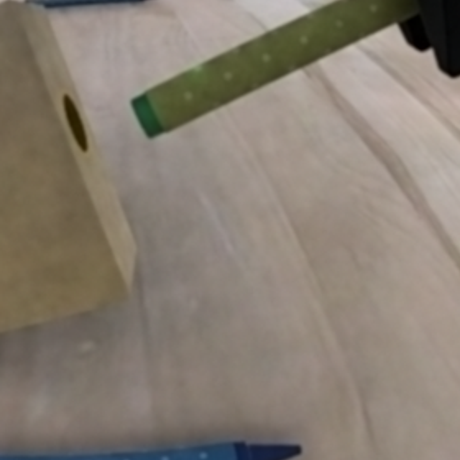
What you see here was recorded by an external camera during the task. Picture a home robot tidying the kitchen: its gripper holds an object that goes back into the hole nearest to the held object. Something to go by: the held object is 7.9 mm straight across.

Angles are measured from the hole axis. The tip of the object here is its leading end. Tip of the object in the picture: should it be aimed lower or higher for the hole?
higher
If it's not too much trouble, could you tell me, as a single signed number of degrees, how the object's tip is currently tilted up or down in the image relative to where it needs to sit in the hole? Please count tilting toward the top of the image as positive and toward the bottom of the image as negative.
-7°
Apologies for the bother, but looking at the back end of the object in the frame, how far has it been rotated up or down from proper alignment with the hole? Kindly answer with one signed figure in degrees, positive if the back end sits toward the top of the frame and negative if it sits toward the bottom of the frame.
+7°
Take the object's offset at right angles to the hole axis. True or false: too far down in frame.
True
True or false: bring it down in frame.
False
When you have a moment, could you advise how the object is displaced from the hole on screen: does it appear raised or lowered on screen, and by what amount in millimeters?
Lowered, 3.2 mm
